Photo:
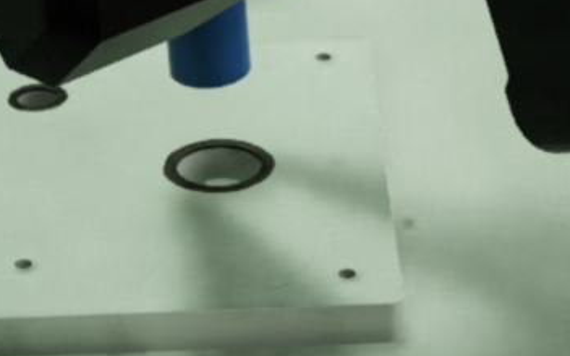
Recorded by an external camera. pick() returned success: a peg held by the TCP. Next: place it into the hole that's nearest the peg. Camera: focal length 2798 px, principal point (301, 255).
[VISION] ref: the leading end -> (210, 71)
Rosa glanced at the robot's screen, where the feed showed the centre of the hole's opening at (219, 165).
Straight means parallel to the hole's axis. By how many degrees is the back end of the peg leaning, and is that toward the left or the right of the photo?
2°, toward the left.

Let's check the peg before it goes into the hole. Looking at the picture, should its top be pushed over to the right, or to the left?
Right

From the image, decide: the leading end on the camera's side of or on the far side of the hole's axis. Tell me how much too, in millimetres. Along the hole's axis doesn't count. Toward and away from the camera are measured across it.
Camera's side, 4.3 mm

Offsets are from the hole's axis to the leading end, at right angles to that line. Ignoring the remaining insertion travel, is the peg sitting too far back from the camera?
No.
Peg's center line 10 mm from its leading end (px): (206, 25)
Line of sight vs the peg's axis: 64 degrees
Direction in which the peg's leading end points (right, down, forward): [0.06, 0.86, 0.50]
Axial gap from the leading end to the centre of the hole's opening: 23.4 mm
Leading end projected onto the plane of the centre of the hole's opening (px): (214, 175)
